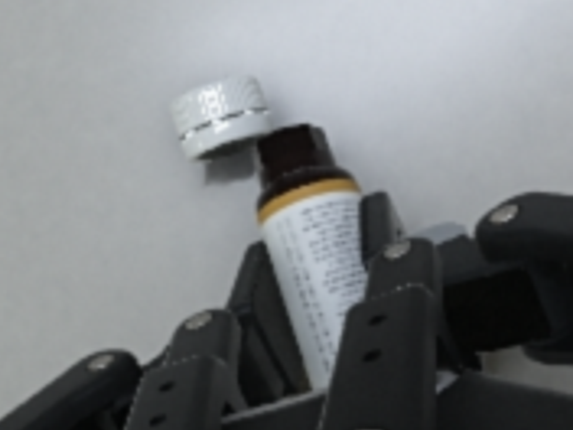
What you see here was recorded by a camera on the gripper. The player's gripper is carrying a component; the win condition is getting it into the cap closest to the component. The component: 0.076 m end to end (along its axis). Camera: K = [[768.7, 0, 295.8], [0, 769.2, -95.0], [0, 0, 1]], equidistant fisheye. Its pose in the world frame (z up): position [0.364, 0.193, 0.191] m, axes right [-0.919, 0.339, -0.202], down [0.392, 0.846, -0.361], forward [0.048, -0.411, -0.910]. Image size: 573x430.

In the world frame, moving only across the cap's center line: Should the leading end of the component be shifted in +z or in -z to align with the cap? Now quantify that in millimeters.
Can't tell exactly from this view: probably between 6.0 mm -z and 5.0 mm +z. I'd look again from closer, or from another side.

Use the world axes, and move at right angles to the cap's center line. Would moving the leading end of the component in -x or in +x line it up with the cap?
+x

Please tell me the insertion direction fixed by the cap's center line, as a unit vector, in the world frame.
[0.00, -1.00, 0.00]

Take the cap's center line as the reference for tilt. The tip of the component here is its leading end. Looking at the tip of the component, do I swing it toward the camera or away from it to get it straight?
Toward

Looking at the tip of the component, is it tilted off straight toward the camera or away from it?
Away

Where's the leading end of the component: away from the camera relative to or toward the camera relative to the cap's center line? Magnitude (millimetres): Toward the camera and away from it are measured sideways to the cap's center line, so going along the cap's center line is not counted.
Can't tell exactly from this view: somewhere between 19.0 mm toward and 2.0 mm away. I'd look again from closer, or from another side.

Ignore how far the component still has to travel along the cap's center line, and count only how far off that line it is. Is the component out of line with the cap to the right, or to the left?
right

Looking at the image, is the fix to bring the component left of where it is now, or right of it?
The fix is to bring it left.

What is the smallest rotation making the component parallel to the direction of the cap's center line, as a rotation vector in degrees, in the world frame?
[-17, 0, -2]
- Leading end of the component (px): (287, 142)
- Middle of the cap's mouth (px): (232, 147)
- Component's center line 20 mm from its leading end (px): (313, 218)
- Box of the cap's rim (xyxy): [195, 134, 269, 160]
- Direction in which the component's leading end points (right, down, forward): [-0.30, -0.69, 0.66]
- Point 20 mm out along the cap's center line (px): (260, 226)
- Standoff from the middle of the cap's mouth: 3.6 mm
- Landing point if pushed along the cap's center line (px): (282, 128)
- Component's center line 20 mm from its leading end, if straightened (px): (316, 221)
